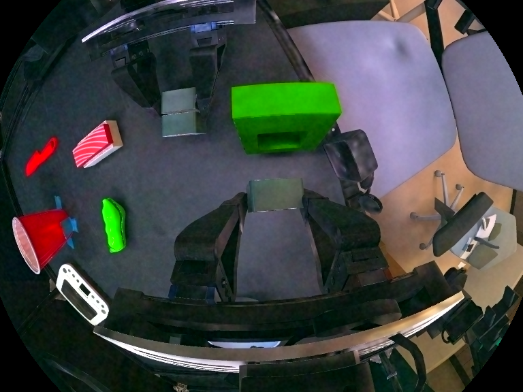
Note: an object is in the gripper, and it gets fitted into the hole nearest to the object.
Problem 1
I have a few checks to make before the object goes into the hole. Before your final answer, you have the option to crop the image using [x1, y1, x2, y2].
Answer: [230, 110, 360, 240]
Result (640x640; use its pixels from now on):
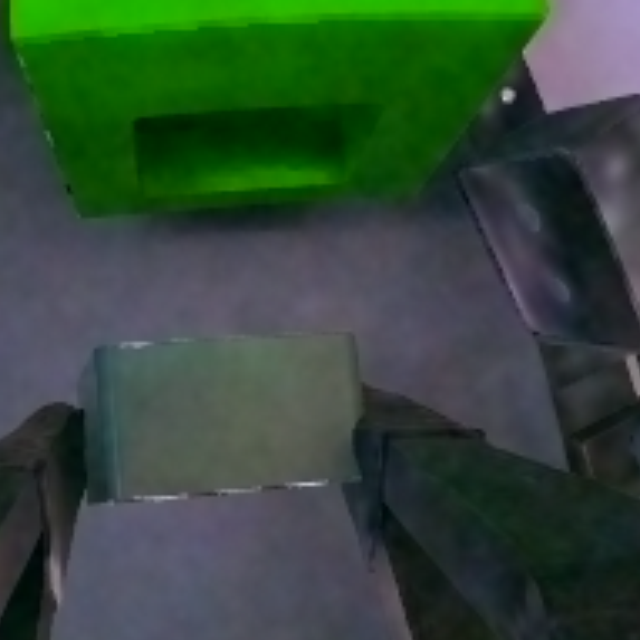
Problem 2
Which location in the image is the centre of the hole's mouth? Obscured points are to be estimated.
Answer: [251, 153]
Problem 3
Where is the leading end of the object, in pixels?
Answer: [204, 357]
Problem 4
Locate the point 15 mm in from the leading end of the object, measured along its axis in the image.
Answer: [213, 454]
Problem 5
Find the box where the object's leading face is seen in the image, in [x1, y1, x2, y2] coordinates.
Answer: [74, 328, 360, 382]
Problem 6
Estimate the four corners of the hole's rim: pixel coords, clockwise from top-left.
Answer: [128, 118], [388, 102], [346, 183], [140, 198]
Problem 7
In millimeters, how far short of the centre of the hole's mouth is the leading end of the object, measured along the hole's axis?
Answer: 33.5 mm
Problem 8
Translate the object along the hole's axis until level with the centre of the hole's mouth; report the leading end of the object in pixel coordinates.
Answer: [185, 153]
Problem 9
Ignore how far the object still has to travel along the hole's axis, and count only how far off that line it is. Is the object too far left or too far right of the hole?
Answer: left
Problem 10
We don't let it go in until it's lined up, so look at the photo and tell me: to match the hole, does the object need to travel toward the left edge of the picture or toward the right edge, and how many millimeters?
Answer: Toward the right edge, 10.7 mm
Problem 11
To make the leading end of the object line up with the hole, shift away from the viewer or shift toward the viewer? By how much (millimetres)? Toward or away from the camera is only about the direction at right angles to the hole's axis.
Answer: away, 3.2 mm
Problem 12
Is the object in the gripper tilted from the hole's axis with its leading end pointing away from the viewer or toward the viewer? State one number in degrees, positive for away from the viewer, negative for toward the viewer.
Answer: 0.0
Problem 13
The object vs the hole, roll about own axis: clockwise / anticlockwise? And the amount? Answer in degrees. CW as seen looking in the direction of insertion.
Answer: clockwise, 10.6°
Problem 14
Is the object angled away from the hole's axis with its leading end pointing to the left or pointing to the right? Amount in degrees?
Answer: left, 0.6°
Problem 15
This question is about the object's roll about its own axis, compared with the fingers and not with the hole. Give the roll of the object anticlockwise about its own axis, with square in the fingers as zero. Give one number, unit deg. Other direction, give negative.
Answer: -9.9
